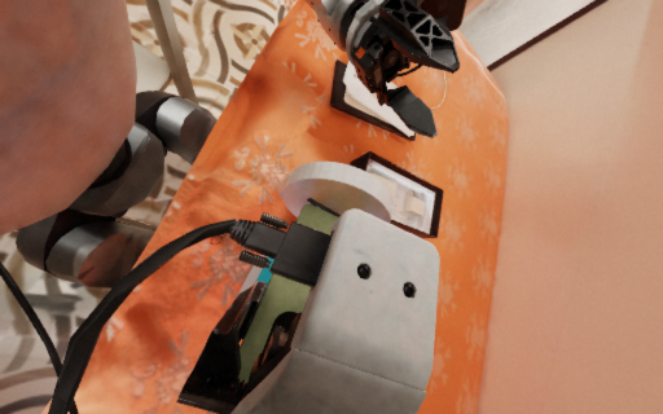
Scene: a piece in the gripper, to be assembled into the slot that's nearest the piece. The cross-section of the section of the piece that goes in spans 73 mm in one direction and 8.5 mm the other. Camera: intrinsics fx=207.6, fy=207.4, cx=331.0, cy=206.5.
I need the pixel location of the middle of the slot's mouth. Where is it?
(334, 213)
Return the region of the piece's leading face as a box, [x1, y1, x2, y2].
[306, 202, 360, 229]
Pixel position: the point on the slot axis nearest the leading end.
(333, 218)
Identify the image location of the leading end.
(333, 216)
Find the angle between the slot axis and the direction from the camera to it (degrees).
63
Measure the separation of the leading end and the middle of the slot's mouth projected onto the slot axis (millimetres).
5.7
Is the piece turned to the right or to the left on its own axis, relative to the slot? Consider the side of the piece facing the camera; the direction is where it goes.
left
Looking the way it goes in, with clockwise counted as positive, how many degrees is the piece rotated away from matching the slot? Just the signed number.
-15
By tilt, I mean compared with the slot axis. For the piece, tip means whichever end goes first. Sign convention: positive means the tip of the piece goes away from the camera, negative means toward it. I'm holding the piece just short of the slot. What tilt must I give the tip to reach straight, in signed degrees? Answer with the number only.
-12
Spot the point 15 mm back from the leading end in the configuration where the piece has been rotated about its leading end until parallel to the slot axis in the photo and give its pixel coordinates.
(330, 228)
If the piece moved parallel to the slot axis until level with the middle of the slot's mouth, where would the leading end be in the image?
(334, 212)
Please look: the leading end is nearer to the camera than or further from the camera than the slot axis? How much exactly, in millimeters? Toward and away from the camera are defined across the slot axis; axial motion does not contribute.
Hard to tell from this view: probably between 15.0 mm nearer and 0.0 mm. I'd look again from closer, or from another side.
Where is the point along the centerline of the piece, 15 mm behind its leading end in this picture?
(330, 227)
